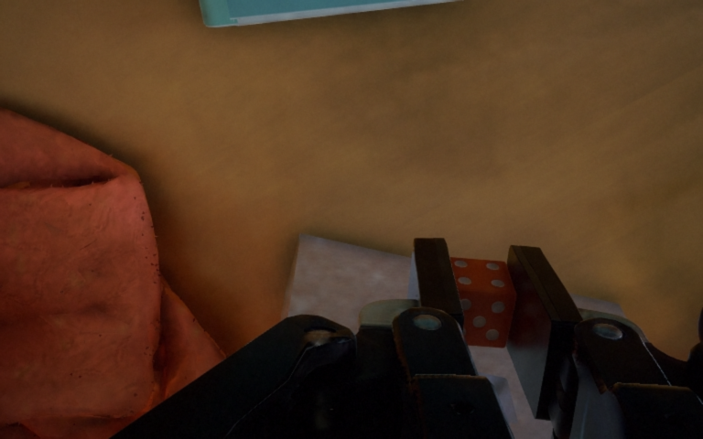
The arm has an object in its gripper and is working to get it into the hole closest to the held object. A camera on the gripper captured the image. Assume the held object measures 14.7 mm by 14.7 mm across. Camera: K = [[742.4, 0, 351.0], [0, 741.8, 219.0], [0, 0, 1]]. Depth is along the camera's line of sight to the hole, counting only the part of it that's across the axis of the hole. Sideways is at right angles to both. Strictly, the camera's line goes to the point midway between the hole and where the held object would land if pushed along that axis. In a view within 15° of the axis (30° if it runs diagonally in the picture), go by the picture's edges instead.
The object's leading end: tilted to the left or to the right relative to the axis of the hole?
right
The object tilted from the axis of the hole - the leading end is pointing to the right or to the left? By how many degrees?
right, 9°
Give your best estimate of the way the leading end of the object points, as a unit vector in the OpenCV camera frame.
[-0.08, 0.89, 0.45]
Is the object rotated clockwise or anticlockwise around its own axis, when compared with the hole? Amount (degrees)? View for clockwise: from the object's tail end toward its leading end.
0°
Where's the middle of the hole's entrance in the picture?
x=480, y=393
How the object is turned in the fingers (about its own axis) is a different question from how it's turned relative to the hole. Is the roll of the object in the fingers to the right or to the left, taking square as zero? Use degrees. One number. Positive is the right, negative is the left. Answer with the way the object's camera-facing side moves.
0
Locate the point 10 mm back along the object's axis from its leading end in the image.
x=476, y=291
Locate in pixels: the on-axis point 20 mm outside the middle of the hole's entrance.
x=508, y=328
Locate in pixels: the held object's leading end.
x=469, y=328
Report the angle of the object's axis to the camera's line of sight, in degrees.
56°
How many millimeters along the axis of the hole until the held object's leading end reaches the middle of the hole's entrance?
16.7 mm
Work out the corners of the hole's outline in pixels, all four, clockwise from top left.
x=444, y=365, x=506, y=378, x=518, y=424, x=451, y=411
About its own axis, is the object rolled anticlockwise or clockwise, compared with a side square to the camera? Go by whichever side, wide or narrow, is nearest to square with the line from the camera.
anticlockwise
